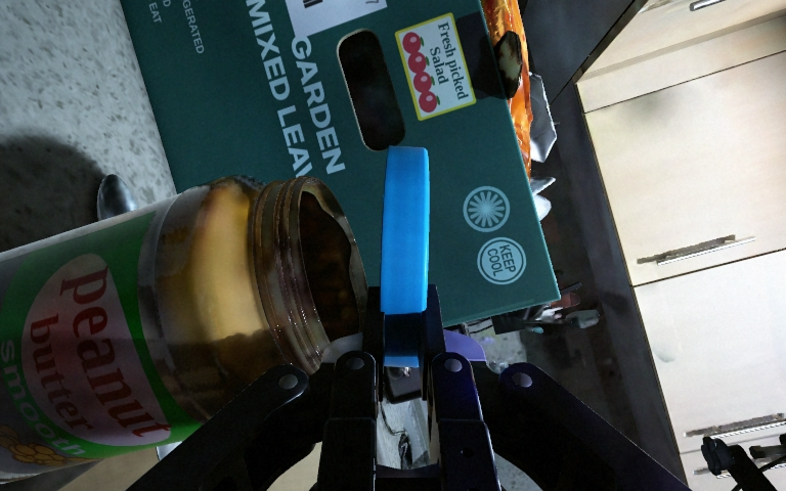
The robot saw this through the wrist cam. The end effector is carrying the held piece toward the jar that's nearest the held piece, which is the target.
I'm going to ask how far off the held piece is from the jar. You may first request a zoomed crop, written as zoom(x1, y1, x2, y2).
zoom(250, 81, 660, 491)
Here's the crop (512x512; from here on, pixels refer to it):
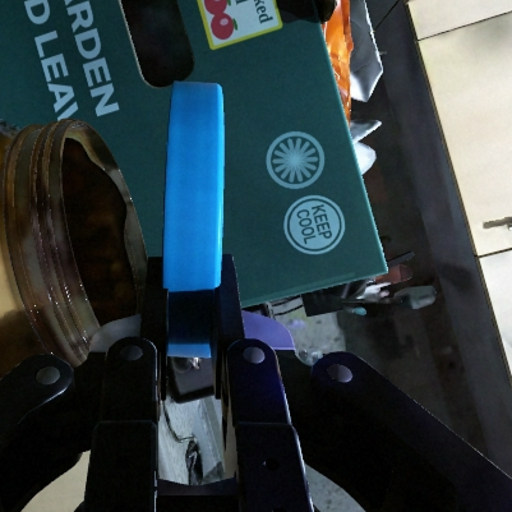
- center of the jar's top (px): [114, 238]
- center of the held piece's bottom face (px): [170, 217]
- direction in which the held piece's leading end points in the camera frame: [-1.00, -0.03, 0.03]
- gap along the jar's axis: 18.9 mm
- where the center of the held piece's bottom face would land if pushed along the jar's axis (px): [120, 231]
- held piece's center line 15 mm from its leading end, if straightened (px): [211, 206]
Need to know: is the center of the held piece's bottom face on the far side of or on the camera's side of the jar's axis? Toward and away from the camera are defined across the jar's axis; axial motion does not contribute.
far side
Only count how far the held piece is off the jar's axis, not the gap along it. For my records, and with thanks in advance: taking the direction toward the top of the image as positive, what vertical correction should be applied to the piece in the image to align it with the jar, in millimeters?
-1.9 mm
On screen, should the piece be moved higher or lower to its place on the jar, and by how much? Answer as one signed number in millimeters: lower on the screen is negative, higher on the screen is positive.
-1.9 mm
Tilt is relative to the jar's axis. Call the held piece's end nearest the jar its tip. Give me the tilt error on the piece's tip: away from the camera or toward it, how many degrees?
Toward the camera, 7°
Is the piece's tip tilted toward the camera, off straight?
Yes.
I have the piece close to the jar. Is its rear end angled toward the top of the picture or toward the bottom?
Bottom
